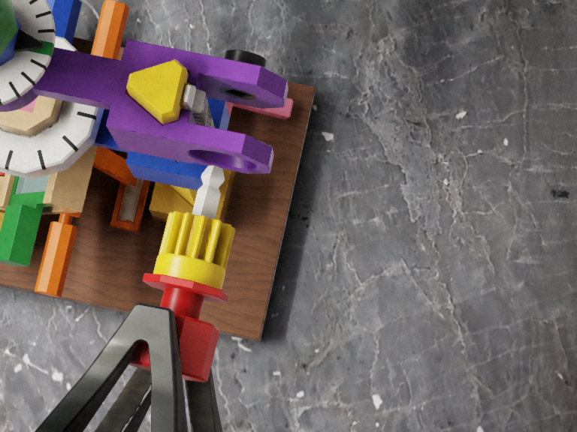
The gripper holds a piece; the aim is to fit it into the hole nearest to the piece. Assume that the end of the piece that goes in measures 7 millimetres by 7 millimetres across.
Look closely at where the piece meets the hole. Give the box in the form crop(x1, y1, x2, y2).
crop(150, 70, 380, 300)
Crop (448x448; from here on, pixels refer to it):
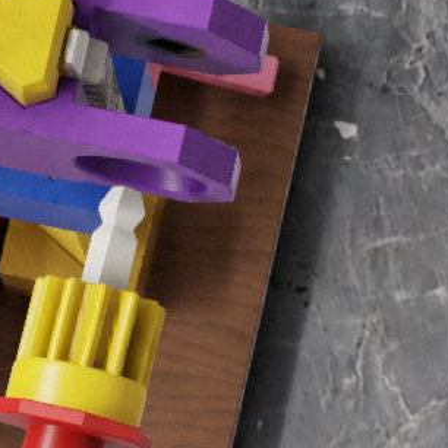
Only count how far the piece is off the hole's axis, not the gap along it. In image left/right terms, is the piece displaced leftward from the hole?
Yes
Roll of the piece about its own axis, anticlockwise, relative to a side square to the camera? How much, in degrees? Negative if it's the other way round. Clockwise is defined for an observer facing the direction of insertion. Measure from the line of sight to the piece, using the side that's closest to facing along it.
-31
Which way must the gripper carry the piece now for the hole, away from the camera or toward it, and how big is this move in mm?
Away from the camera, 6.9 mm.
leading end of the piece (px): (127, 188)
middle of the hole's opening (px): (170, 46)
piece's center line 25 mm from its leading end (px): (98, 306)
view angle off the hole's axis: 77°
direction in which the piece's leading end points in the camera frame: [0.23, -0.96, 0.15]
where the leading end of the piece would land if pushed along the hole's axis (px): (161, 36)
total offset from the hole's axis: 7.3 mm
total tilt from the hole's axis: 1°
